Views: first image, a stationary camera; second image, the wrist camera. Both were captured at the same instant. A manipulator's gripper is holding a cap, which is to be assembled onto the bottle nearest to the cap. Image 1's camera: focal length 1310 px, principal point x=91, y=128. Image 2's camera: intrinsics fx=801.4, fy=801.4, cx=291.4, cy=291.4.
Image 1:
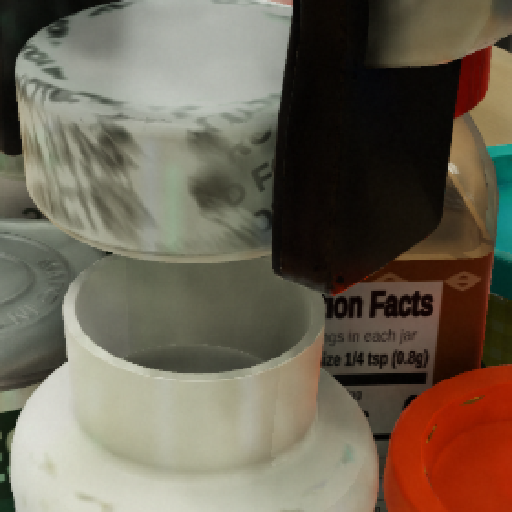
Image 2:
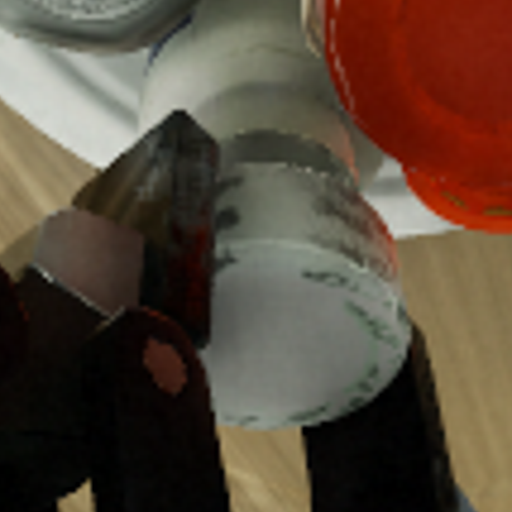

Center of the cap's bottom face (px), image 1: x=191, y=184
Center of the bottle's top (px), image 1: x=193, y=303
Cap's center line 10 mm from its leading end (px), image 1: x=190, y=107
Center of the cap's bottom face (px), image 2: x=266, y=259
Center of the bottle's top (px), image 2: x=265, y=210
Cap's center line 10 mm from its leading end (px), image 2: x=265, y=310
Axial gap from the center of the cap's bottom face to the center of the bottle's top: 14 mm
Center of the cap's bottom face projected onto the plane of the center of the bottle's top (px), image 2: x=265, y=197
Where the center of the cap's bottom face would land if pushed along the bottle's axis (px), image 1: x=190, y=290
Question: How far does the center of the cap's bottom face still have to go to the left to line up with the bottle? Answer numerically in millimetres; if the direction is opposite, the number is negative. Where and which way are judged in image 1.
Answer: 0
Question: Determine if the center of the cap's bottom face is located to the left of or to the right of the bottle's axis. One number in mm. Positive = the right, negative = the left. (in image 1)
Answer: 0
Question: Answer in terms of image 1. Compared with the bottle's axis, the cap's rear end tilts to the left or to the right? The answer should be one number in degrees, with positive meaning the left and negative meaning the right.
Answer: 1
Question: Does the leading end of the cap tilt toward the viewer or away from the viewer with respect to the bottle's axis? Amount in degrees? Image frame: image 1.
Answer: 1° away
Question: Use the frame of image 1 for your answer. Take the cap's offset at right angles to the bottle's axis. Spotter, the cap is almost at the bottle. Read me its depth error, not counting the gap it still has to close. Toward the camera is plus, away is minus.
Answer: -3 mm
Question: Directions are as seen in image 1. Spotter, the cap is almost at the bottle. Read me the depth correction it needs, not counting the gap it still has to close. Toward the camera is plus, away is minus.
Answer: +3 mm
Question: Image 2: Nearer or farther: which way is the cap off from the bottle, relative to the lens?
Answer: Nearer
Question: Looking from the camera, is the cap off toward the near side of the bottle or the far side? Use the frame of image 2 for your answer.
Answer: Near side
